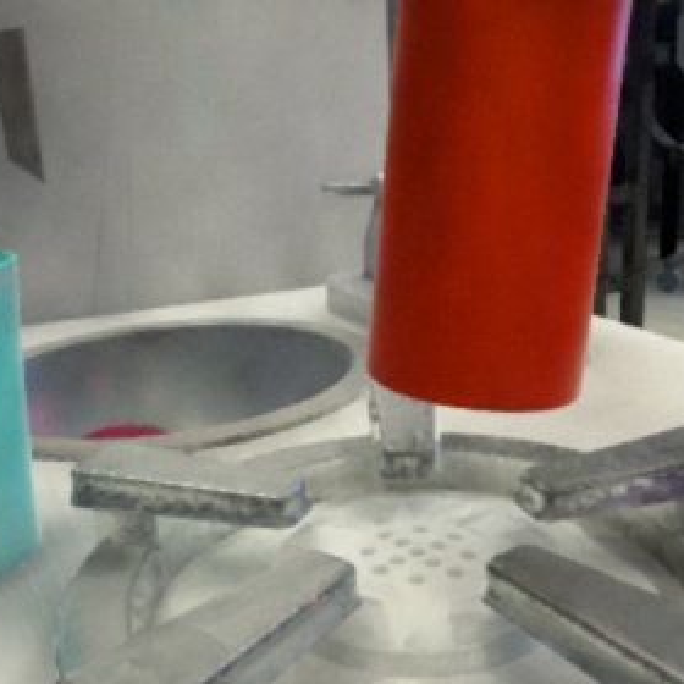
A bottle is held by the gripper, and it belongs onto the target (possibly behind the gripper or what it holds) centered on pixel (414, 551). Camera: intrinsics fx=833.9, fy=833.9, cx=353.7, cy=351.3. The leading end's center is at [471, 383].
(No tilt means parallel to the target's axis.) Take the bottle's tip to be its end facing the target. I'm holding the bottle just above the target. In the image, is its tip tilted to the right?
No
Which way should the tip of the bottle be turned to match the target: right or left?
Right
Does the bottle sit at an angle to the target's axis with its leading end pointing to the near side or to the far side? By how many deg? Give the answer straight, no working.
4° to the near side
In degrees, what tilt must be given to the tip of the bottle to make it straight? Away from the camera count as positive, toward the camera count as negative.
+4°
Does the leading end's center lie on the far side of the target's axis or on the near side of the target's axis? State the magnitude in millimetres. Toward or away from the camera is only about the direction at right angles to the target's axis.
7 mm to the near side
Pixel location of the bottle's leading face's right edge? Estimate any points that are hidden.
[579, 394]
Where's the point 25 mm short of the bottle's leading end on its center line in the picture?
[488, 233]
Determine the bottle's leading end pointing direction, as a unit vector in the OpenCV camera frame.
[-0.08, 0.97, 0.22]
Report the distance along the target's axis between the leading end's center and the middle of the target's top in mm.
35 mm
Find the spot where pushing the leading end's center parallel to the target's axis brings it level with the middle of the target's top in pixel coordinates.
[474, 571]
